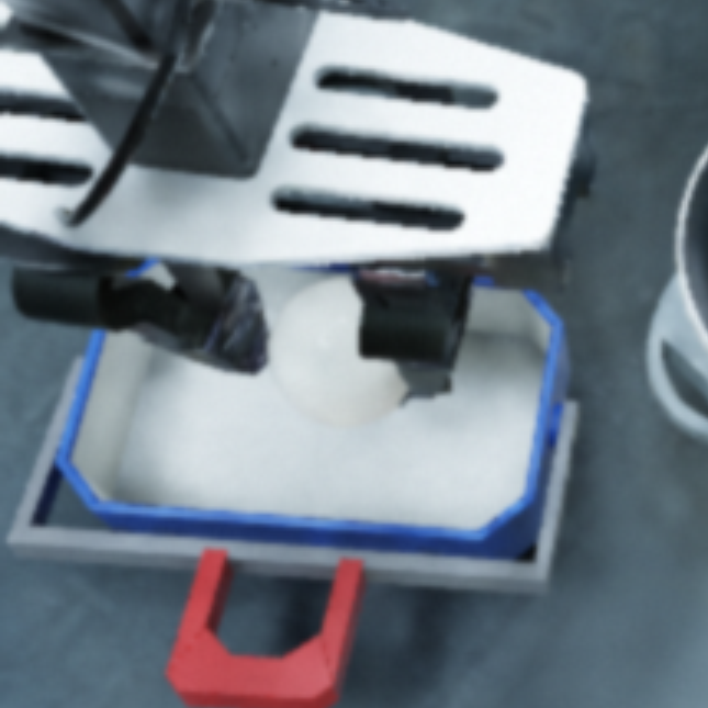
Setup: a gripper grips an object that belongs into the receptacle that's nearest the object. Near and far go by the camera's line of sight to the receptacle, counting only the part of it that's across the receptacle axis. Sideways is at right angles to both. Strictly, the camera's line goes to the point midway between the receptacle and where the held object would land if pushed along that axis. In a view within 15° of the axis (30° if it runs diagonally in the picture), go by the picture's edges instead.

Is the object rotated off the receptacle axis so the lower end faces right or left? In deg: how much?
Right, 6°
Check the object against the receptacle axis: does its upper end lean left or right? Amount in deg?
Left, 6°
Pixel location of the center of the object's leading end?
(354, 359)
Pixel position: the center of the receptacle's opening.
(320, 389)
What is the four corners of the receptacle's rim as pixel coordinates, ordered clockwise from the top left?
(126, 248), (558, 291), (518, 533), (55, 498)
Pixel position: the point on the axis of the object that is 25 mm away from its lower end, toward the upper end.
(326, 328)
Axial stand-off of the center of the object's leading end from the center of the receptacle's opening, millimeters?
Unclear at this size: about 0 to 30 mm. A closer look would settle it.
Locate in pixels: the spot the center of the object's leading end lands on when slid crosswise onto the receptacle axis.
(311, 374)
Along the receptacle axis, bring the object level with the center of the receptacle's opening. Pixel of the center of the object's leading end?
(362, 374)
